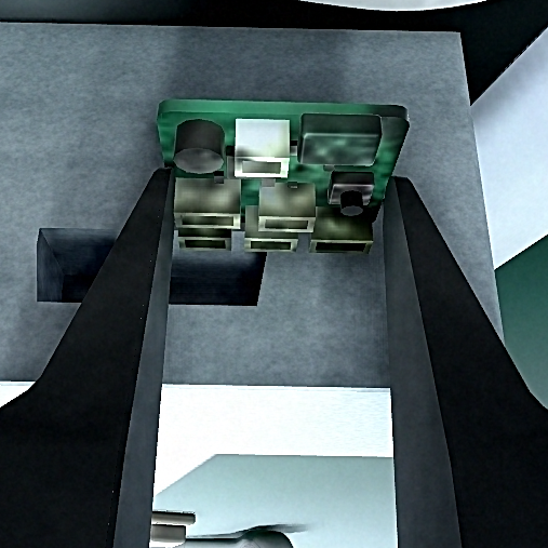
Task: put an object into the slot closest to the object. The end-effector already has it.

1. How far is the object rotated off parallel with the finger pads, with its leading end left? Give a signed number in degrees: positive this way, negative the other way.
0
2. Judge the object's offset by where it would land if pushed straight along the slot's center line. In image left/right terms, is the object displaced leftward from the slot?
No
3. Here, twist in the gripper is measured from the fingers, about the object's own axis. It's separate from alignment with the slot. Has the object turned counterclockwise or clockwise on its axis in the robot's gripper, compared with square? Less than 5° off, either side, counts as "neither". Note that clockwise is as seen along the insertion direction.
neither
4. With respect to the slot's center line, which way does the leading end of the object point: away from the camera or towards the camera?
Away
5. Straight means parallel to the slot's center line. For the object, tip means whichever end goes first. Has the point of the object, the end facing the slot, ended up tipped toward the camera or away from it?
Away from it
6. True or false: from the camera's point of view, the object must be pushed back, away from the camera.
False
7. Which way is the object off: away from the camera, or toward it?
away
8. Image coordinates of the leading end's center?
(274, 234)
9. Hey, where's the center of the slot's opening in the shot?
(150, 265)
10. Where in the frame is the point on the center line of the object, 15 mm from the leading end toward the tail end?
(280, 170)
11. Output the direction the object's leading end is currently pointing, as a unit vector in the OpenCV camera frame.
[-0.03, 0.44, 0.90]
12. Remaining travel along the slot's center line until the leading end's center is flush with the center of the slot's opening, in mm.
3.1 mm
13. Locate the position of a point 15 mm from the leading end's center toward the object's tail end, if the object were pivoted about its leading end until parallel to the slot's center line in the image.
(278, 166)
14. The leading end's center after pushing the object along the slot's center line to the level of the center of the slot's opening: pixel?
(273, 245)
